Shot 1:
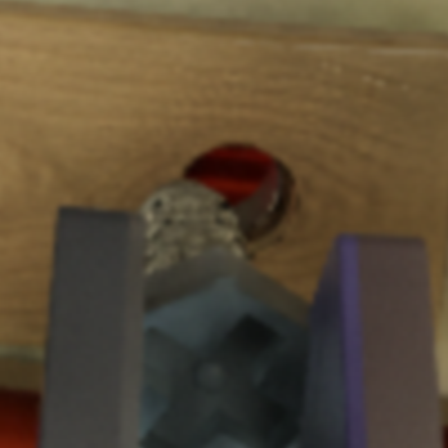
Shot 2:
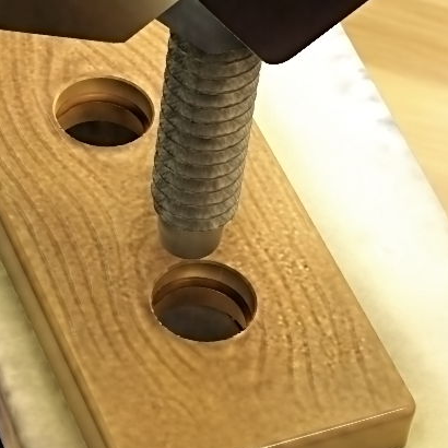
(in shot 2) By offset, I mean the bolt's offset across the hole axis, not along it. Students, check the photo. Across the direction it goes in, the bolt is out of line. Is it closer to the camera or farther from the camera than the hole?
Farther

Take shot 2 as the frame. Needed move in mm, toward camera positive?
5.7 mm

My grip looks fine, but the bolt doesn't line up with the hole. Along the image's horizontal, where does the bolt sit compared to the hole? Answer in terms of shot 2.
To the left of it.

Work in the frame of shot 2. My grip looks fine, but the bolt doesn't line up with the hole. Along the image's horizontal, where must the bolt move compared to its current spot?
To the right of it.
